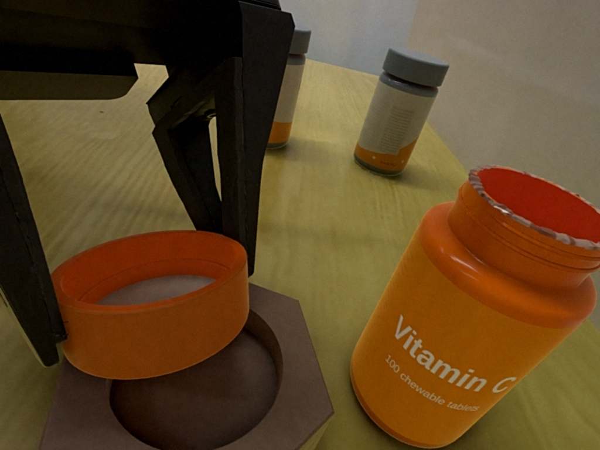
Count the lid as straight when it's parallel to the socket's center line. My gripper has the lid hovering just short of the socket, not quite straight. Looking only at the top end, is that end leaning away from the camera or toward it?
Away from the camera.
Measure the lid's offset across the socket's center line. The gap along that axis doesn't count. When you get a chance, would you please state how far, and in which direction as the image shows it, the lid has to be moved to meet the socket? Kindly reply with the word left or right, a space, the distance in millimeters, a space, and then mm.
right 11.0 mm
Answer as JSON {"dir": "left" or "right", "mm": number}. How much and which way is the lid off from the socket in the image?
{"dir": "left", "mm": 11.0}
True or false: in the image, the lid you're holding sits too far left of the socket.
True
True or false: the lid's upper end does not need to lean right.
false
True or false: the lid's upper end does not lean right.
true
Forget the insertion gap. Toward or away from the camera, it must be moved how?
Toward the camera
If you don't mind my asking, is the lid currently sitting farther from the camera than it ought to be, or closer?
farther
